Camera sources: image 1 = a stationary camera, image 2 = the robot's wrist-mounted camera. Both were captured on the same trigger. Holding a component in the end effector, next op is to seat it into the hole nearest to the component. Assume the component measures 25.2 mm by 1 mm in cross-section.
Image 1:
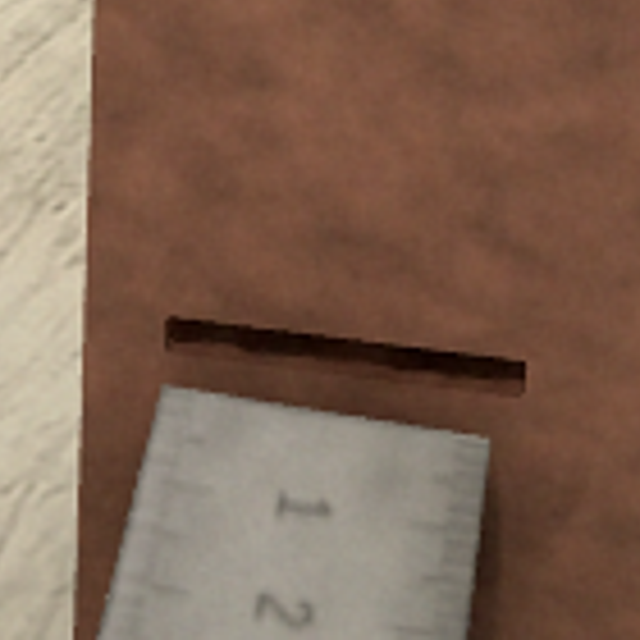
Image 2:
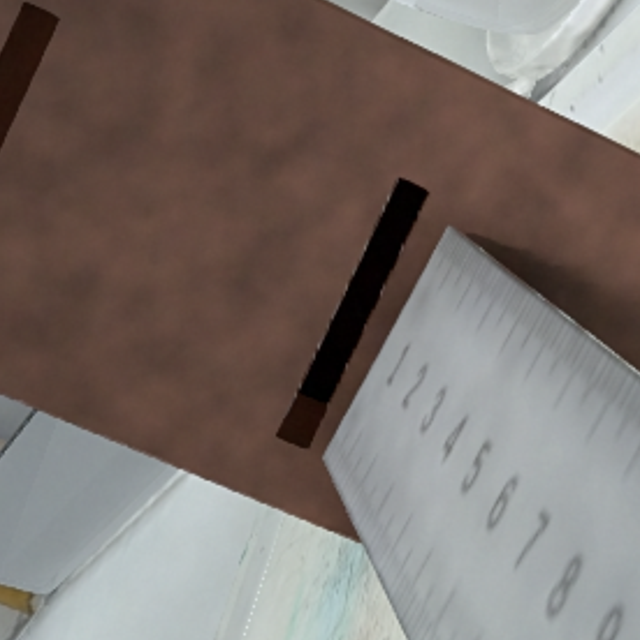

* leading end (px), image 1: (325, 415)
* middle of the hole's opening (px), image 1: (344, 357)
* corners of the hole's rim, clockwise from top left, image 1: (166, 315), (527, 361), (523, 398), (164, 353)
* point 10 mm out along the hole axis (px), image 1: (326, 431)
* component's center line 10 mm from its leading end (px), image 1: (307, 511)
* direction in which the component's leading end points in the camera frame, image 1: [0.14, -0.51, 0.85]
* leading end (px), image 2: (389, 343)
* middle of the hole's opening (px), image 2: (352, 314)
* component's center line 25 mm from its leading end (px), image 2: (430, 397)
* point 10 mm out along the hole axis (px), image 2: (346, 325)
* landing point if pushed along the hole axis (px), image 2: (390, 341)
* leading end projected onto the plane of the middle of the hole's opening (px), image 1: (328, 402)

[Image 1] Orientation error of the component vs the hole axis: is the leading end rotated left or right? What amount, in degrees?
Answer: 2° left

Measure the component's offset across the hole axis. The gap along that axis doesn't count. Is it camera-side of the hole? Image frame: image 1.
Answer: No.

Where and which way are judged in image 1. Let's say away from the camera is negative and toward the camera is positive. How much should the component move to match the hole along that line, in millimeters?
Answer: +4.3 mm

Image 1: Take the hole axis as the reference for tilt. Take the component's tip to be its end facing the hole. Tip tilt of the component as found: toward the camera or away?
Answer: As found, the tip is tilted 10° toward the camera.

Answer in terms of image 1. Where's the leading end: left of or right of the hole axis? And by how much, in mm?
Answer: 0.3 mm left

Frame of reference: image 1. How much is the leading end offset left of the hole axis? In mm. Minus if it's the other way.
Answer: 0.3

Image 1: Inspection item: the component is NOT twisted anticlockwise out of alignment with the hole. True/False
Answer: True

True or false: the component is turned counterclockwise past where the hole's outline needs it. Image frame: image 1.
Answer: False

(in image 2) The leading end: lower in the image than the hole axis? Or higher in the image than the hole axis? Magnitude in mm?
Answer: 2.7 mm lower

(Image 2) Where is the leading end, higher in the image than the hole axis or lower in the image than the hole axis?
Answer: lower

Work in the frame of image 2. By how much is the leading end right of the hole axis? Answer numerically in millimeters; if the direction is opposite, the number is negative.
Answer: 3.3
